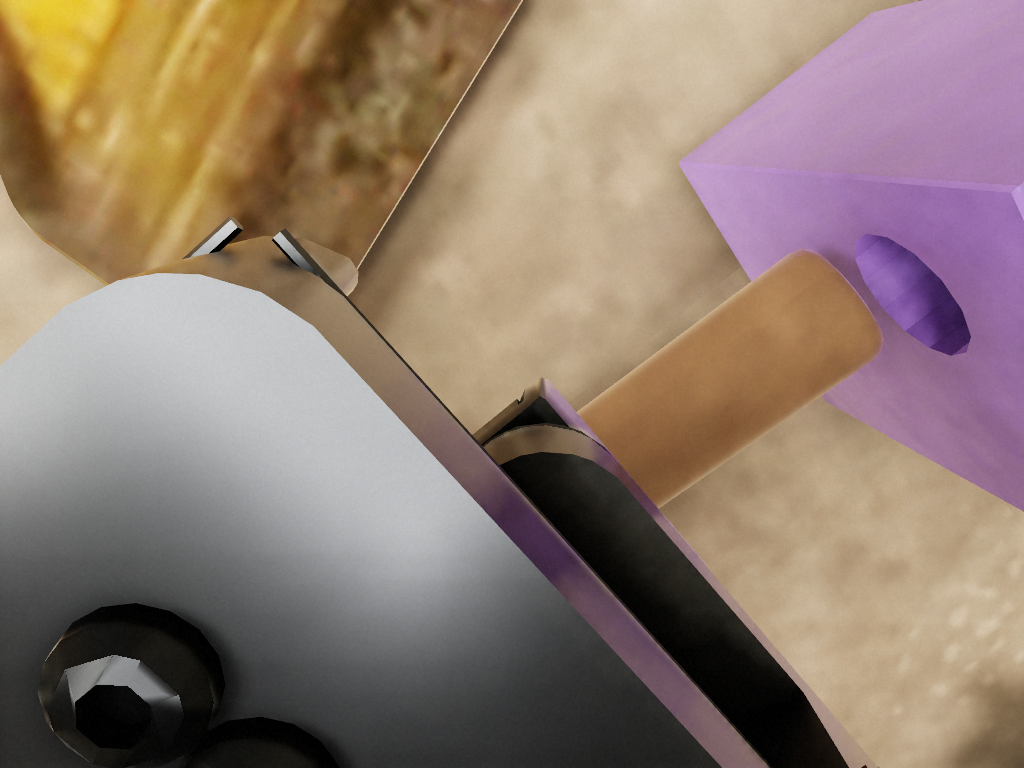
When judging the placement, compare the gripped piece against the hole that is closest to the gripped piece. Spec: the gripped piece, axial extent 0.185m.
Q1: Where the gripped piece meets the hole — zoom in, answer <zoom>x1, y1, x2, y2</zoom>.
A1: <zoom>460, 40, 1000, 580</zoom>
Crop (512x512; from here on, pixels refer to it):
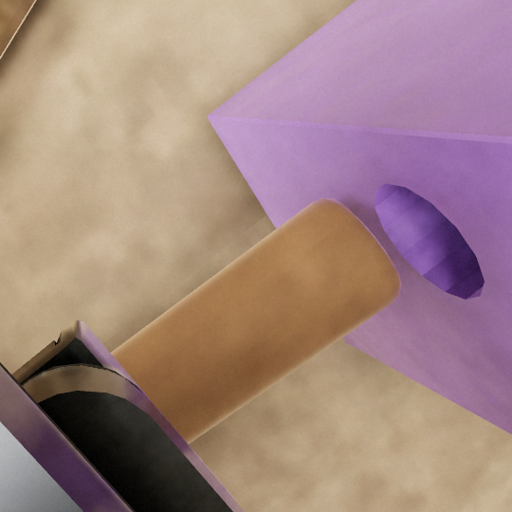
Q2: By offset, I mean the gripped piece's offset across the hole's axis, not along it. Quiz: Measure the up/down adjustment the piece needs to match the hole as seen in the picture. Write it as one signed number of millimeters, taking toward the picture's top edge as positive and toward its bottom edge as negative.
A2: -5.1 mm
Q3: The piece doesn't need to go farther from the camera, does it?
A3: No, it doesn't.
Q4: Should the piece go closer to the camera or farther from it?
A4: Closer
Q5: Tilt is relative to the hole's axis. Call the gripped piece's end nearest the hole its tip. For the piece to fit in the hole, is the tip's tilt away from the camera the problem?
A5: No
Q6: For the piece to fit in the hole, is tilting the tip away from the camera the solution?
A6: Yes
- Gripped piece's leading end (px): [368, 240]
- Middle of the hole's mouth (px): [426, 242]
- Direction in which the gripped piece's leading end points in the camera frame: [0.78, -0.59, -0.22]
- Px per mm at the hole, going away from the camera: 3.0
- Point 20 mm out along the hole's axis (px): [310, 330]
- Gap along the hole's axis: 3.6 mm
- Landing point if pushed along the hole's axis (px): [388, 225]
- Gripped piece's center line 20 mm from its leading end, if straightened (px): [260, 322]
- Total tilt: 11°
